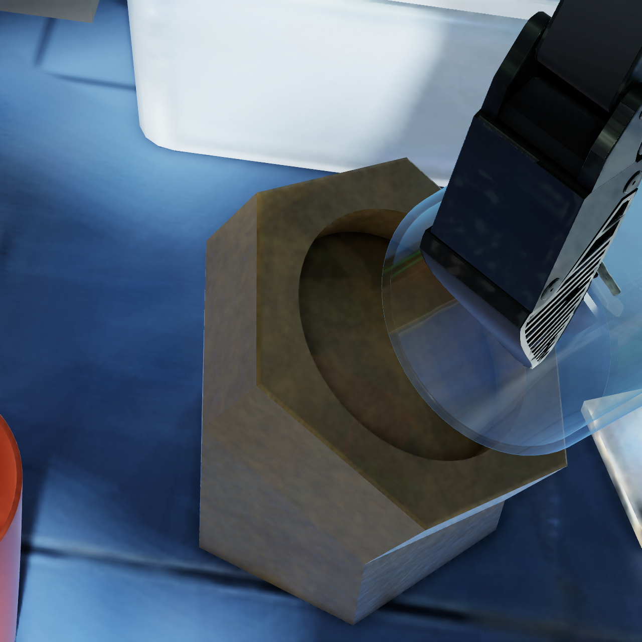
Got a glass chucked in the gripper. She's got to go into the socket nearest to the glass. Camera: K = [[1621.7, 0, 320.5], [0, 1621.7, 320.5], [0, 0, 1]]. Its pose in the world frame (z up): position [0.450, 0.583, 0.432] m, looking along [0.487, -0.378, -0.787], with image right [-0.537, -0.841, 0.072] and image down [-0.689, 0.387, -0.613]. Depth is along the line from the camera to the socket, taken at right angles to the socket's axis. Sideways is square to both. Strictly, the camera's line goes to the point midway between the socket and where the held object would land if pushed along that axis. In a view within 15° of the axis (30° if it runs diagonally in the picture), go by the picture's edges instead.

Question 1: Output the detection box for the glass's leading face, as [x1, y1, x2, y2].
[380, 188, 616, 455]

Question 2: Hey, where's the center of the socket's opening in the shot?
[416, 331]

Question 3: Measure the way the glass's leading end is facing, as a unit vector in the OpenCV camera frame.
[-0.48, 0.34, 0.81]

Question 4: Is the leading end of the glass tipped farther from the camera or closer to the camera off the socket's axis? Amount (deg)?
Farther, 5.8°

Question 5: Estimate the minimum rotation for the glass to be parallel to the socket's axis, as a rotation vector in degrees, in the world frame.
[5, 3, 3]

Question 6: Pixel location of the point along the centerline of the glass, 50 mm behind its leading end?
[625, 245]

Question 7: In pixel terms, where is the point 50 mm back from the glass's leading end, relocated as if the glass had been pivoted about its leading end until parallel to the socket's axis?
[632, 230]

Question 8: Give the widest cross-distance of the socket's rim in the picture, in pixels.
276 px

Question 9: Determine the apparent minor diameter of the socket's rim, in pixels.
196 px

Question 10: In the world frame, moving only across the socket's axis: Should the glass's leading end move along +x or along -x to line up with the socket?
+x

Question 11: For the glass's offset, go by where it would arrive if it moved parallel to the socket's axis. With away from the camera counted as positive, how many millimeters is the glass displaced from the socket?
-11 mm

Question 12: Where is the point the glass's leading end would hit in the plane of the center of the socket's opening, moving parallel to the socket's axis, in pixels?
[415, 378]

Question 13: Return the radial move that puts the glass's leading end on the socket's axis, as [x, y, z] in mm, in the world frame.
[12.5, -8.8, 1.8]

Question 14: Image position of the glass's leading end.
[503, 318]

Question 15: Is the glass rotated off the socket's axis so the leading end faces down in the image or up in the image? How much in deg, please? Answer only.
Up, 2.2°

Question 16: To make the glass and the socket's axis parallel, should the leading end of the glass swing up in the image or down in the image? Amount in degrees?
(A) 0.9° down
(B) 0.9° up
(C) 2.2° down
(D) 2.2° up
C
